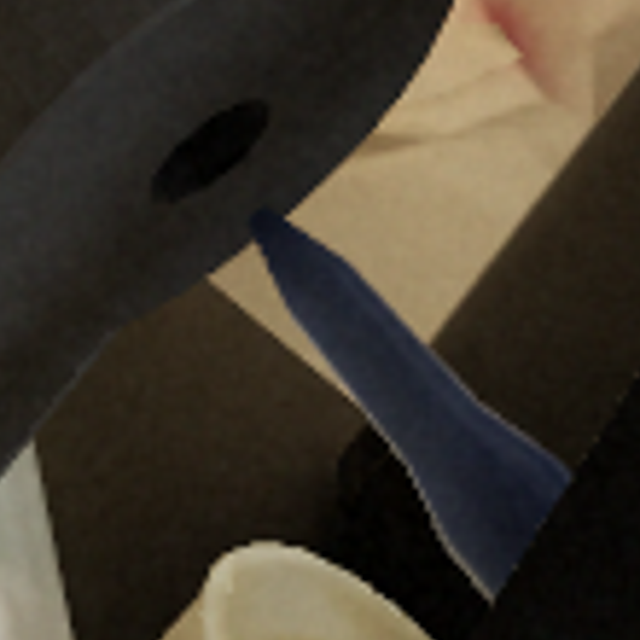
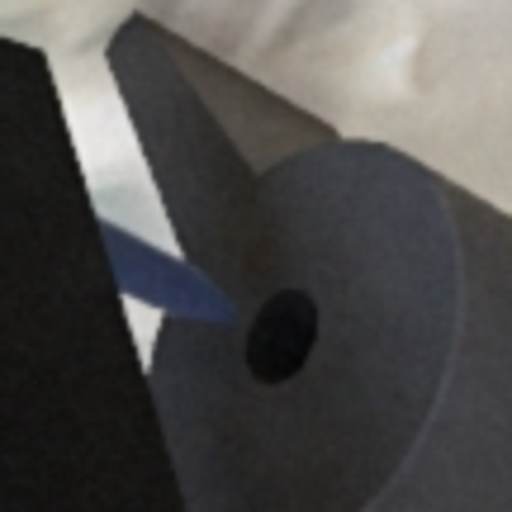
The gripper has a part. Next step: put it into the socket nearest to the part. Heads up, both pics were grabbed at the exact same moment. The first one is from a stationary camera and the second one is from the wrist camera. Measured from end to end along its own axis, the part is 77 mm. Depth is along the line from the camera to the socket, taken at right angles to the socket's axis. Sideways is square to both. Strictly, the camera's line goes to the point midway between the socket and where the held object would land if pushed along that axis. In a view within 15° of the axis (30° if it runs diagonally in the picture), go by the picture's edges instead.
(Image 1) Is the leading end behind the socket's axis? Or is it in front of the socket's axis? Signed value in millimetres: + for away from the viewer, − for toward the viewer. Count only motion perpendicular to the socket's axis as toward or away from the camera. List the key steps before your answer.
Image 1: leading end at (257,214), socket at (210,152)
Image 2: leading end at (233,315), socket at (281,335)
Let g be the gap along the axis, d the offset away from image 1's camera, and s the offset to the right in image 1
s ≈ -0.3 mm
In image 1 it looks 5.9 mm out along the axis: 0.94 g + 0.35 d = 5.9
In image 2 it looks 0.5 mm across the axis (down is positive): 0.51 d + 0.86 s = 0.5
Solving: g = 5.7 mm, d = 1.5 mm
=> 1.5
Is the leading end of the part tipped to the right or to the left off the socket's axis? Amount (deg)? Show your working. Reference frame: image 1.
Leading end at (257,214)
20 mm back along its center line: (431,421)
If it were straight, that would be at (429,421)
The difference has a component of 2.4 px to the right
At about 14.03 px/mm, that's 2.4 / 14.03 = 0.2 mm
Its rear end leans asin(0.2 / 20) = 1° that way, so its leading end points to the left
=> left, 1°
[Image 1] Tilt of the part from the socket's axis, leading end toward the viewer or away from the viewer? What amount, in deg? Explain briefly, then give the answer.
Leading end at (257,214)
20 mm back along its center line: (431,421)
If it were straight, that would be at (429,421)
The difference has a component of 1.4 px away from the viewer
At about 2.63 px/mm, that's 1.4 / 2.63 = 0.5 mm
Its rear end leans asin(0.5 / 20) = 1° that way, so its leading end points toward the viewer
=> toward, 1°
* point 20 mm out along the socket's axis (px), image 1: (378,353)
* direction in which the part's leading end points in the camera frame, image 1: [-0.58, -0.71, 0.41]
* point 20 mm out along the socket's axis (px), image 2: (141,263)
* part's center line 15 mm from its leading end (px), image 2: (125,263)
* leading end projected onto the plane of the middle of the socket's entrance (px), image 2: (271,335)
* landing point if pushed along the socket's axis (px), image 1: (212,160)
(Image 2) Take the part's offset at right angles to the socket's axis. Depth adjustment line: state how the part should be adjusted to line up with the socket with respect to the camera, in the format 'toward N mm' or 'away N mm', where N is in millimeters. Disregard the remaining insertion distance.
toward 1.5 mm
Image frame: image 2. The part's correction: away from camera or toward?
Toward the camera.
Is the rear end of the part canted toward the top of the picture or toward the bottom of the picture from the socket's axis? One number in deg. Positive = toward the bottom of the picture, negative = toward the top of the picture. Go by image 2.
1
